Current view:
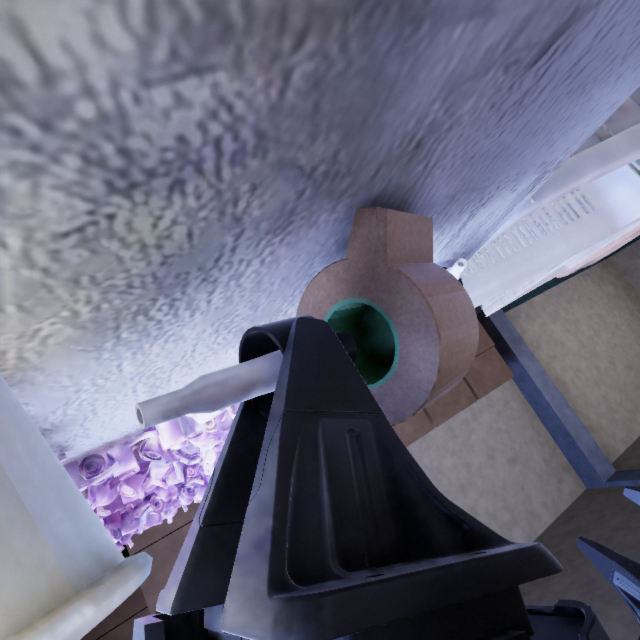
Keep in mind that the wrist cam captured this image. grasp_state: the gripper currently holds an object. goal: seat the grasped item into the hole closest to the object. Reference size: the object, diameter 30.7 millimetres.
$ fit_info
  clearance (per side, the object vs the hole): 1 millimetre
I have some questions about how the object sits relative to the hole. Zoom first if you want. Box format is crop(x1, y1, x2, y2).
crop(70, 190, 460, 580)
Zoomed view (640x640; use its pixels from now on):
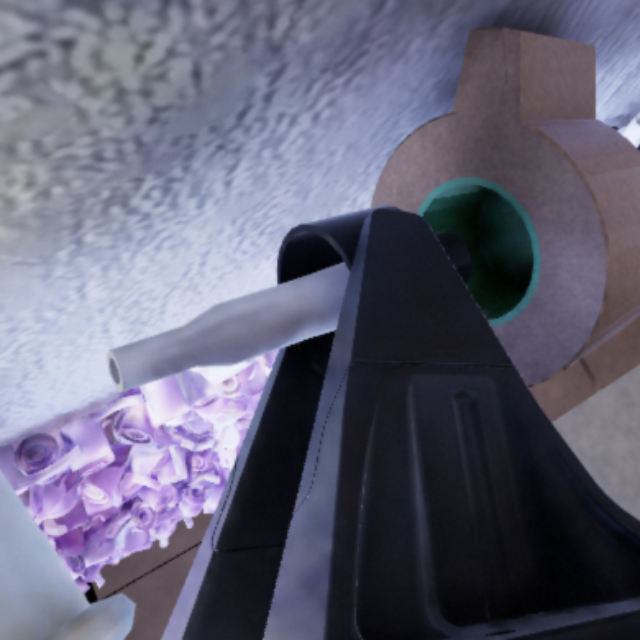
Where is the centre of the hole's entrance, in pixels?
(471, 252)
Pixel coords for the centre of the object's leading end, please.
(449, 259)
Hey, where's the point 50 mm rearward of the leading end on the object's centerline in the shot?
(247, 327)
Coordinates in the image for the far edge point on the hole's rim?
(420, 268)
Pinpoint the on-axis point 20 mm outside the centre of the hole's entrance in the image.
(419, 268)
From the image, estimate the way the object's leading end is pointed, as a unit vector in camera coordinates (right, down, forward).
[0.74, -0.19, 0.64]
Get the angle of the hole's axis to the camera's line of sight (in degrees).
35°
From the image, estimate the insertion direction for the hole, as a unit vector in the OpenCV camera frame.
[0.62, -0.12, 0.77]
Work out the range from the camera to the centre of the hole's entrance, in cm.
15.1 cm
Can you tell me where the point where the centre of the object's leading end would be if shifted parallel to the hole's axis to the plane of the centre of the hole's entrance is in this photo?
(471, 252)
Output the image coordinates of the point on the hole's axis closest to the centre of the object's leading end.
(449, 259)
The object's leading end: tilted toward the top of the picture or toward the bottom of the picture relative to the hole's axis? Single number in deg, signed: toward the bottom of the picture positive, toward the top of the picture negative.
-1
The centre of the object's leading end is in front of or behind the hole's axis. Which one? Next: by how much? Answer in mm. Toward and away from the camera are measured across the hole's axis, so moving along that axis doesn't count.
0 mm
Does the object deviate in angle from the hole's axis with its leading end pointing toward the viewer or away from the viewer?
Toward
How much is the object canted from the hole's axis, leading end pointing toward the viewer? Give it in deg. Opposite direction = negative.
11
